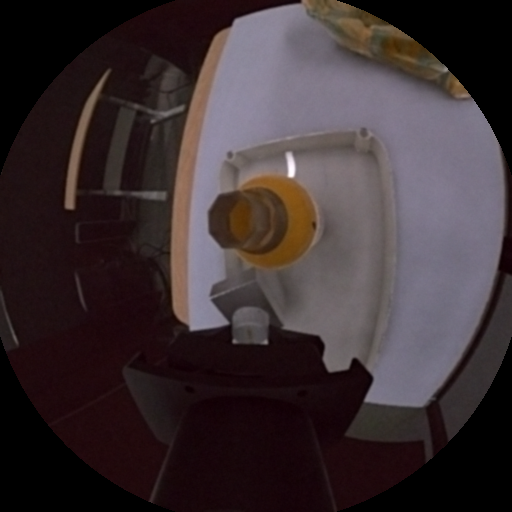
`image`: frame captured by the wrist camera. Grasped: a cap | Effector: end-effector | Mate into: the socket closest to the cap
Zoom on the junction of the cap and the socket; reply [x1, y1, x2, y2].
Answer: [190, 260, 290, 360]
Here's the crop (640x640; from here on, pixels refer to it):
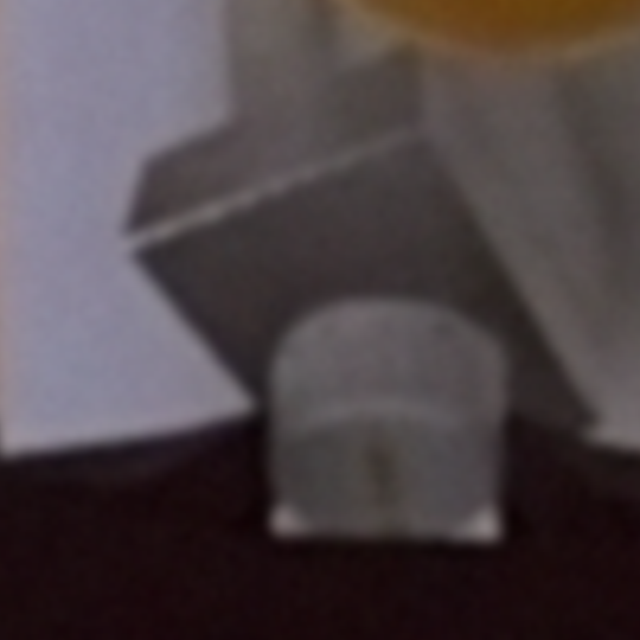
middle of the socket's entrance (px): [396, 372]
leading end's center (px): [388, 376]
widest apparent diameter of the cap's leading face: 225 px
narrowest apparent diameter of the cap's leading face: 150 px
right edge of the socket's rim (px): [506, 370]
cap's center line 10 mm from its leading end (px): [387, 430]
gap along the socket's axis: 22 mm
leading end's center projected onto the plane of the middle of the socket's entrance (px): [388, 270]
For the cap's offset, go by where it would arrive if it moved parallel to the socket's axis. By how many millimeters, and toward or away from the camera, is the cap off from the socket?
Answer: 23 mm toward the camera.
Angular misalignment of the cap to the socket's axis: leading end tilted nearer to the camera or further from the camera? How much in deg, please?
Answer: 0°
